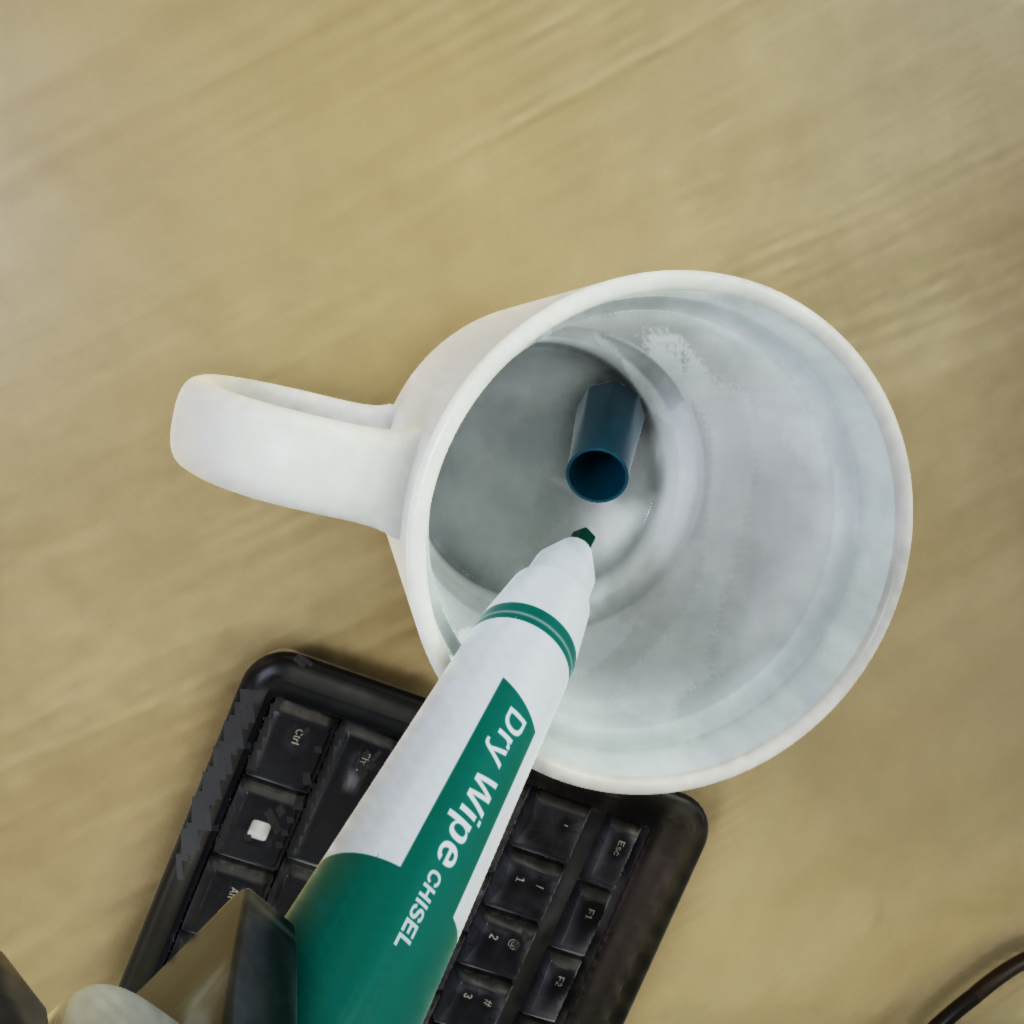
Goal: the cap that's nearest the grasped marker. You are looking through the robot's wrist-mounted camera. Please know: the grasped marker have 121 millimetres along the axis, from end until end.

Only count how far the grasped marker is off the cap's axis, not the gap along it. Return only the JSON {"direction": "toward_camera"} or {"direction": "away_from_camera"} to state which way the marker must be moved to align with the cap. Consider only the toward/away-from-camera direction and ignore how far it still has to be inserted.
{"direction": "away_from_camera"}
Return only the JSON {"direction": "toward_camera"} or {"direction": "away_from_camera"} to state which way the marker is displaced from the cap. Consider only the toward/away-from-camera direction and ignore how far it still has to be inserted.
{"direction": "toward_camera"}
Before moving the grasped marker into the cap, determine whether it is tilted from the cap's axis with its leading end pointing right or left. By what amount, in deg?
Right, 9°
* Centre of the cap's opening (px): (597, 475)
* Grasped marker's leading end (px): (582, 533)
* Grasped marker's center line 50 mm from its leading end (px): (494, 697)
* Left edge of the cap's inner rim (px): (569, 469)
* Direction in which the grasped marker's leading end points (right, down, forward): [0.34, -0.48, 0.81]
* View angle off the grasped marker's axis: 35°
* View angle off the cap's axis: 30°
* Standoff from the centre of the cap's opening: 2.9 cm
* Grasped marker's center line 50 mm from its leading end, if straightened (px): (543, 712)
